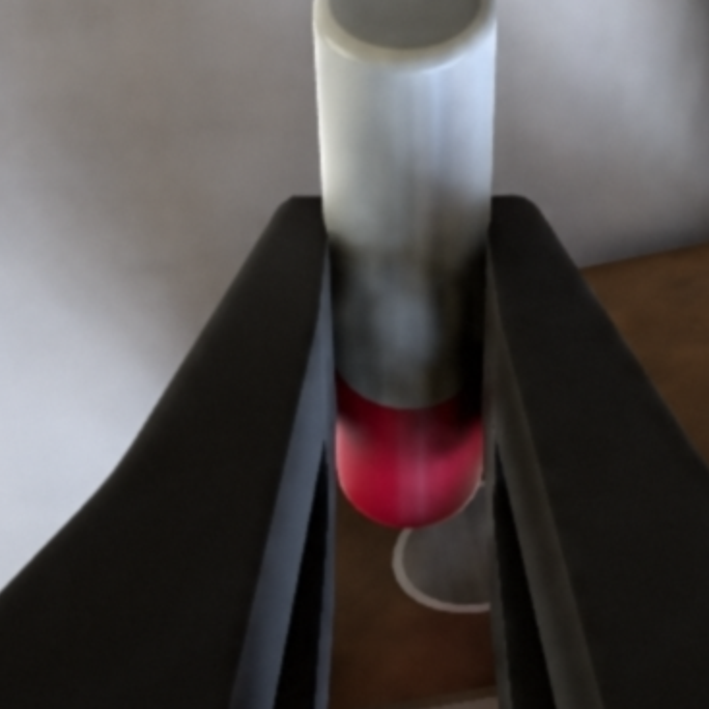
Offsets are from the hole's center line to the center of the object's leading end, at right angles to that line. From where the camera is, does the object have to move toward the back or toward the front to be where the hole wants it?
front

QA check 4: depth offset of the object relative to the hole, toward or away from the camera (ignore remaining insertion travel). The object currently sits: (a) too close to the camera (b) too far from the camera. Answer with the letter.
b

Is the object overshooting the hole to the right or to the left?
left

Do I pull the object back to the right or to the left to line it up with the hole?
right

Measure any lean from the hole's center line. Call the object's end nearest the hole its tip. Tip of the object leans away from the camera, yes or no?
Yes

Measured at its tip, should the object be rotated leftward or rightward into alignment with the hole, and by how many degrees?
Rightward, 9°

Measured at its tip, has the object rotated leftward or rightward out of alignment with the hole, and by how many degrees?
Leftward, 9°

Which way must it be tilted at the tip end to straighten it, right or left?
right
